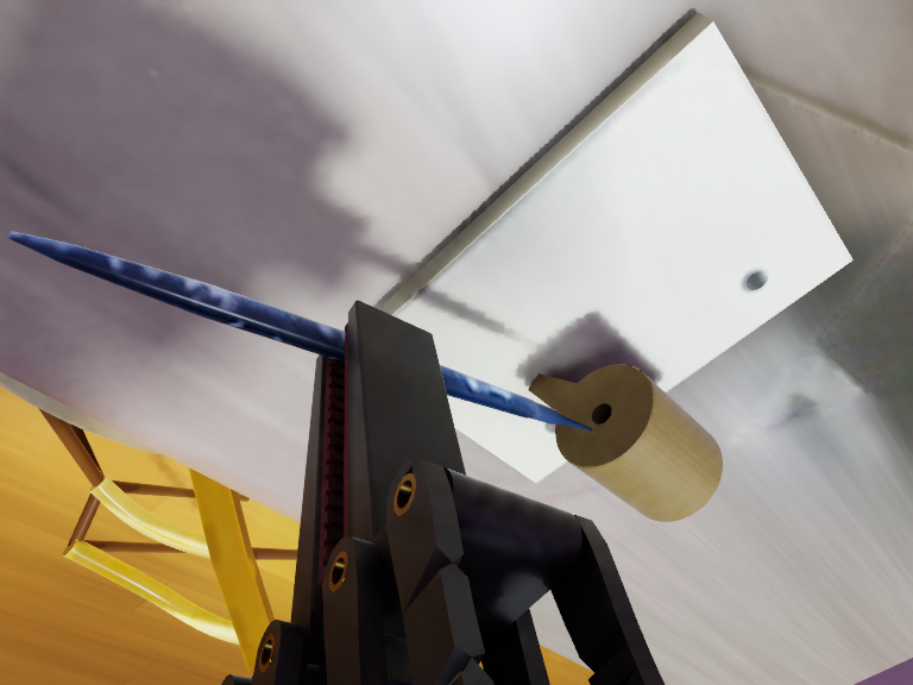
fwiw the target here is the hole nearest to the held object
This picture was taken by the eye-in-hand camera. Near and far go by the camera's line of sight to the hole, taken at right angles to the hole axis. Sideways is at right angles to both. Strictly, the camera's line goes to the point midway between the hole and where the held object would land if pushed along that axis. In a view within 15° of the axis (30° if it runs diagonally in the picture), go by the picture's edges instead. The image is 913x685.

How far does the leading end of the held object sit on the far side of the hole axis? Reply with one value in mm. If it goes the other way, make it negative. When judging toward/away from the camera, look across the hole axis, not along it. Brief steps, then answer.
Leading end at (591, 429), hole at (601, 413)
Gap along the axis ≈ 2.3 mm
Pushed straight in, it lands at (595, 432)
Its miss has a component of 7.2 px toward the camera
Scale that way ≈ 2.27 px/mm
Offset = 7.2 / 2.27 = 3.2 mm
Answer: -3.2
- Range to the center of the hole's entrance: 22.7 cm
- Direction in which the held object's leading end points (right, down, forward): [0.80, 0.30, 0.52]
